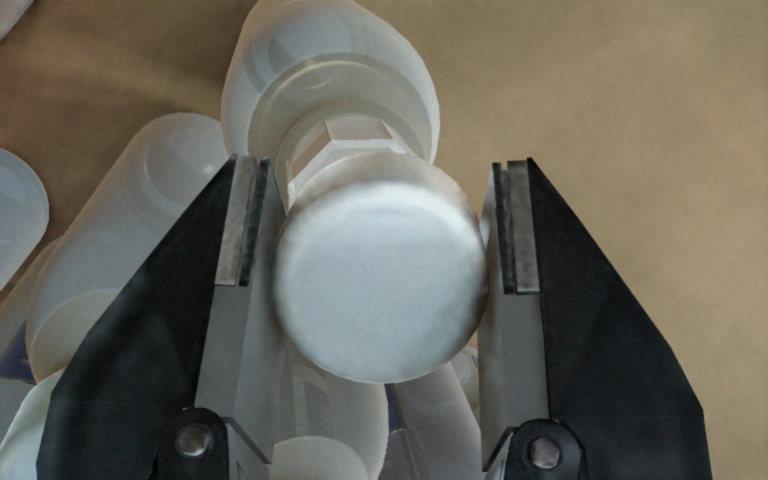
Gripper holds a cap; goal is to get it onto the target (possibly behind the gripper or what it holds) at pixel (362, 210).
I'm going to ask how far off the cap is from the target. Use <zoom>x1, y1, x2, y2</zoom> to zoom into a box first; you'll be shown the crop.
<zoom>190, 130, 480, 420</zoom>
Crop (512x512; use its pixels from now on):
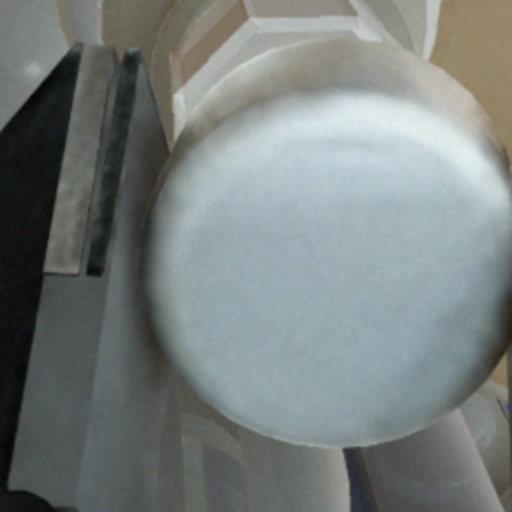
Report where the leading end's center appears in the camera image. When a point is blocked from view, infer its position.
(339, 205)
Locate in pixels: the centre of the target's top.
(304, 141)
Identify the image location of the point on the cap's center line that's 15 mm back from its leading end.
(332, 272)
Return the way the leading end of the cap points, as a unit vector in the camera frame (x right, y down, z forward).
[0.03, -0.35, 0.94]
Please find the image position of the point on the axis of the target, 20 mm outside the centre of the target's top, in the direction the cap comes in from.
(335, 227)
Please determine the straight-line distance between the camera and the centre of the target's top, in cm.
11.6 cm
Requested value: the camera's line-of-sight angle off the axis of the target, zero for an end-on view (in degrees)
22°
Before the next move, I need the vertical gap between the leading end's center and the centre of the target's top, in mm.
9 mm
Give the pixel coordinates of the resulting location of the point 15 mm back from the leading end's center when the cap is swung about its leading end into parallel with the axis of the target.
(368, 280)
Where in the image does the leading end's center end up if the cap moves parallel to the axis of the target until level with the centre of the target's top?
(326, 169)
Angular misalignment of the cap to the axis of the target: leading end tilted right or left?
Right
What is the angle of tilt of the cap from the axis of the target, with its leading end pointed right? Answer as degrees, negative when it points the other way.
9
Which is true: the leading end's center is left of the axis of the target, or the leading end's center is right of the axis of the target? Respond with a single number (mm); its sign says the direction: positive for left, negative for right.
-1
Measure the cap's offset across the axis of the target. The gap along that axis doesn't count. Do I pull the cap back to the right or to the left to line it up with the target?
left
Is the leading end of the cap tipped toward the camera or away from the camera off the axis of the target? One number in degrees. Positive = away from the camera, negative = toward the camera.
7
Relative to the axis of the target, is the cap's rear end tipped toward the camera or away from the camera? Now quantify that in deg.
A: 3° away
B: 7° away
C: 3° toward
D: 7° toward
D
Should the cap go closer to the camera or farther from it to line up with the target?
Closer
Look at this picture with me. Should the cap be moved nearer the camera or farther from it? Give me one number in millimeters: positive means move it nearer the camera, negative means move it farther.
+4 mm
